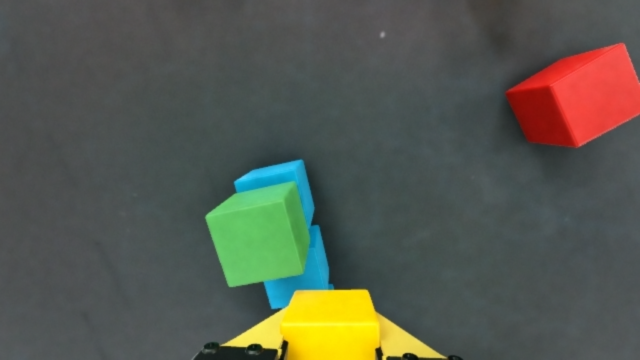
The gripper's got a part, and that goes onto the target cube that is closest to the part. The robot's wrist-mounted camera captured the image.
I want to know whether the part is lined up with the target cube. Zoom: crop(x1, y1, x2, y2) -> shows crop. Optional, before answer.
crop(260, 120, 500, 360)
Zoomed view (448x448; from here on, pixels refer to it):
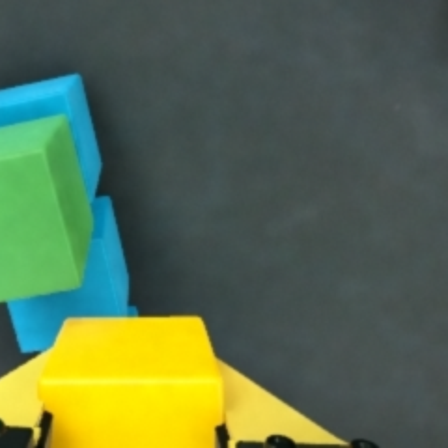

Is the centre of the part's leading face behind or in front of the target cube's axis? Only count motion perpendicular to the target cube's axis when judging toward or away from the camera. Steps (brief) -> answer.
Leading end at (135, 386), target cube at (60, 298)
Gap along the axis ≈ 25.6 mm
Pushed straight on, it lands at (135, 314)
Its miss has a component of 5.1 px away from the viewer
Scale that way ≈ 3.32 px/mm
Offset = 5.1 / 3.32 = 1.5 mm
Answer: Behind

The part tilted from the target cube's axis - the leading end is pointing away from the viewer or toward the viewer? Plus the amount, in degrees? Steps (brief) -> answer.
If it were straight, the part would be seen about 41° from end-on
It's seen about 25° from end-on
Its back end leans 41 - 25 = 16° toward the viewer, so its leading end points away from the viewer
Answer: Away, 16°

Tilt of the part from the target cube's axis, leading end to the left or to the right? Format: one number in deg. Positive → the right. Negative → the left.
3

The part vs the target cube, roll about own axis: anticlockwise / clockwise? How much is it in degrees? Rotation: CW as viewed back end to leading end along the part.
Clockwise, 10°

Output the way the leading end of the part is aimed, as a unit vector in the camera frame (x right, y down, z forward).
[0.06, 0.07, 1.00]

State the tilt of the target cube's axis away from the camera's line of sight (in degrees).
34°
